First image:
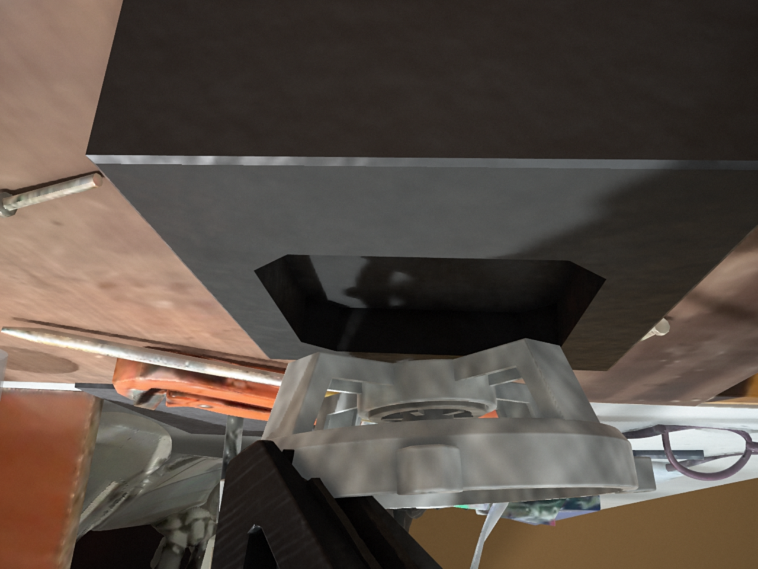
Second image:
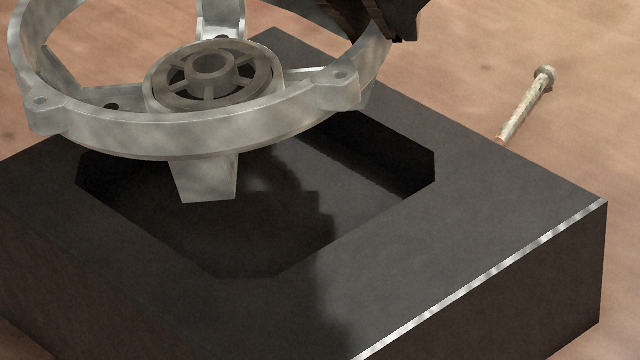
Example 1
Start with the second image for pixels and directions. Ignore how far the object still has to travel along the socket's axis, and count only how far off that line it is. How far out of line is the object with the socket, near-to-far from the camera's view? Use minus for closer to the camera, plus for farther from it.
+10 mm
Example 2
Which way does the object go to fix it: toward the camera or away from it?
Toward the camera, 10 mm.
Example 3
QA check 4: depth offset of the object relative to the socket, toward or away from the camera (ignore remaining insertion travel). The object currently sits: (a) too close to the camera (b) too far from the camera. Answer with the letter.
b
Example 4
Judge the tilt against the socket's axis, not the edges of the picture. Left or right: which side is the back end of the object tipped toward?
Left
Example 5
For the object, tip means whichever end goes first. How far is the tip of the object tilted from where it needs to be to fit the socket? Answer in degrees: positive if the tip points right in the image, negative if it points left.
+5°
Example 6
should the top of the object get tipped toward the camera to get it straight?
no
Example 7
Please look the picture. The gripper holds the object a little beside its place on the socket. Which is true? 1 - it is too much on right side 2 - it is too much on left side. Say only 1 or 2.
2
